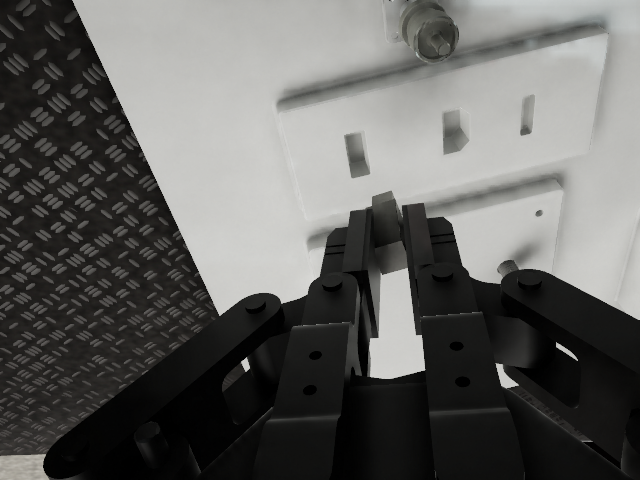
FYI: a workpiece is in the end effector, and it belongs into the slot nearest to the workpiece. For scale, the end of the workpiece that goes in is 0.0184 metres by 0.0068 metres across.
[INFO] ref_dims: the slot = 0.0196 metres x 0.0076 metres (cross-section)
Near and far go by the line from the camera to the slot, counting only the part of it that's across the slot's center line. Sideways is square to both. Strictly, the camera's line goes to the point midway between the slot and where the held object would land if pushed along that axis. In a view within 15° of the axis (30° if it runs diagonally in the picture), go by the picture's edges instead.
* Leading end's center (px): (390, 216)
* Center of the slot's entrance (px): (357, 155)
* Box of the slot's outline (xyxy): [344, 130, 370, 178]
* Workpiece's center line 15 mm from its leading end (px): (391, 239)
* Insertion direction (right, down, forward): [-0.16, -0.65, 0.75]
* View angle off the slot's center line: 34.7 degrees
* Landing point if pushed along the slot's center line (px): (370, 166)
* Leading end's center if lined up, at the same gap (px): (377, 205)
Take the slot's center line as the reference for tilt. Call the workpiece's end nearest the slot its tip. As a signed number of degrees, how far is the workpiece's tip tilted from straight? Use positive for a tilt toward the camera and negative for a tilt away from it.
-14.4°
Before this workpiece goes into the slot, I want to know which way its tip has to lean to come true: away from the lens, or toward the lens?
Toward the lens
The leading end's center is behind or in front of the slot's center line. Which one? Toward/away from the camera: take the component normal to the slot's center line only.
Behind
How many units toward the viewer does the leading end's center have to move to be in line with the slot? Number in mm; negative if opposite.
+6.8
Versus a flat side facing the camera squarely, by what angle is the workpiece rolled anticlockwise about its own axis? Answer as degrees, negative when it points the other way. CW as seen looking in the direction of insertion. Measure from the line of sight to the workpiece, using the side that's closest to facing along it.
+18.1
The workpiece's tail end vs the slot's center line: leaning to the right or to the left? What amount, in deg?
10.1 degrees left
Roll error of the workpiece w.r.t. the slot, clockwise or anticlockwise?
Anticlockwise
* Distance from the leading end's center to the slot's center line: 7.4 mm
